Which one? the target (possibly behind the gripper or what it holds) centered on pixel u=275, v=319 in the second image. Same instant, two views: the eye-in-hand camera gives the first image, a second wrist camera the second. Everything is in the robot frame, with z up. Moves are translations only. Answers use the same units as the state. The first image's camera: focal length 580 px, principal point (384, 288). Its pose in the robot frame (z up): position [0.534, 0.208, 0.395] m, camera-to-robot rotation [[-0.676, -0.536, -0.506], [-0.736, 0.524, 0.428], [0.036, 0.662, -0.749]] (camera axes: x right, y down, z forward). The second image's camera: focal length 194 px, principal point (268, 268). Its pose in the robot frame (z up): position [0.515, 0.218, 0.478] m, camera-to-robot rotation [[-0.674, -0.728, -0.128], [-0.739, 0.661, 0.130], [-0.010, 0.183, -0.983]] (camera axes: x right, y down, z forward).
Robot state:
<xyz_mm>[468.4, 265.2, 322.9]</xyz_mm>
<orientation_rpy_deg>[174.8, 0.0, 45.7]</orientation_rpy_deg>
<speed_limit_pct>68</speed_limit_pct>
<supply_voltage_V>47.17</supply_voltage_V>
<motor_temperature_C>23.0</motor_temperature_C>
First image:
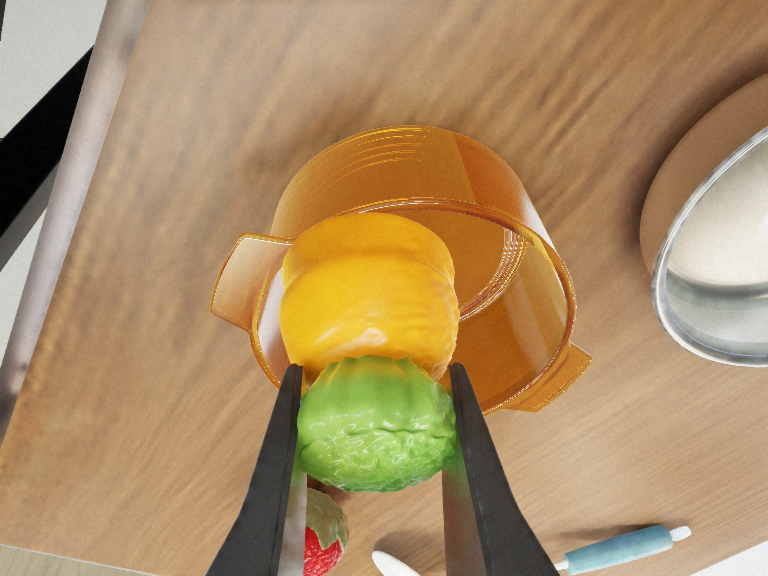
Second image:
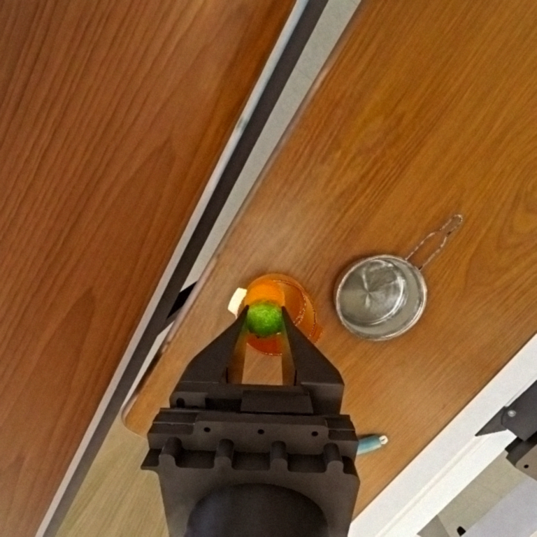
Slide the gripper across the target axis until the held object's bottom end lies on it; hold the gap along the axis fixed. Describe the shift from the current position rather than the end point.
[-26.8, 9.8, 0.0]
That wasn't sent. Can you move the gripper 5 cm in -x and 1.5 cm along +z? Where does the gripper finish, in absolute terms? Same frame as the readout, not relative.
[418.4, 265.2, 337.9]
